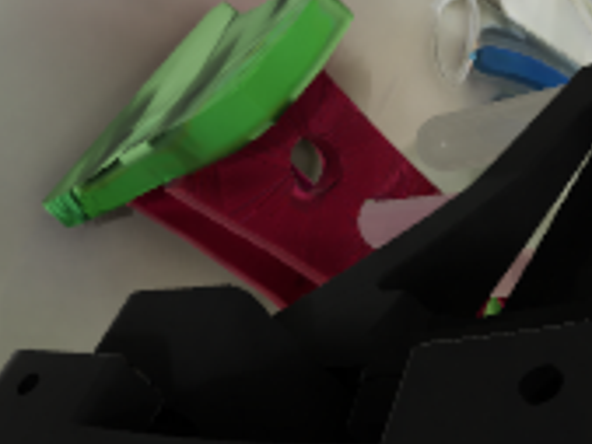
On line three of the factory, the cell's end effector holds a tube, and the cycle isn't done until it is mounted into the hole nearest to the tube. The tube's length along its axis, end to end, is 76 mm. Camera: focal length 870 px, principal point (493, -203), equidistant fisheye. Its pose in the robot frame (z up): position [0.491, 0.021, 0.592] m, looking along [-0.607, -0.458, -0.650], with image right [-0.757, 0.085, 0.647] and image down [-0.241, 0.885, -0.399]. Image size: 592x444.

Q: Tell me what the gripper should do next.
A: Tilt the tube's back end 19 degrees nearer to the camera, pivoting on its leading end. Move the tube 5 mm nearer to the camera. Then guide it straight in.
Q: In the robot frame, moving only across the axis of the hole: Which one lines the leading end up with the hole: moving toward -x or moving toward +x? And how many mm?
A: +x, 5 mm
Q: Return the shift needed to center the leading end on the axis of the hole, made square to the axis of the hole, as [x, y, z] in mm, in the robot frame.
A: [4.8, 0.6, 0.0]
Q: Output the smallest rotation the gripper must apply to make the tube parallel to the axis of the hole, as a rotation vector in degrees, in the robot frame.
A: [-4, 19, 0]
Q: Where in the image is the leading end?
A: (421, 147)
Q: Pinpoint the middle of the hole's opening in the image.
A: (317, 162)
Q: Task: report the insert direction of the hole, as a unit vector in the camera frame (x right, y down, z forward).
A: [-0.65, 0.40, 0.65]
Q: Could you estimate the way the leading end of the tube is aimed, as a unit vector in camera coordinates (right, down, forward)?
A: [-0.85, 0.36, 0.39]
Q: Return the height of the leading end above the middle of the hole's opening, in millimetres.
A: 31 mm
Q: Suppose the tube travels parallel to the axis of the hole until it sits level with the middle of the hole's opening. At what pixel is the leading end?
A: (336, 160)
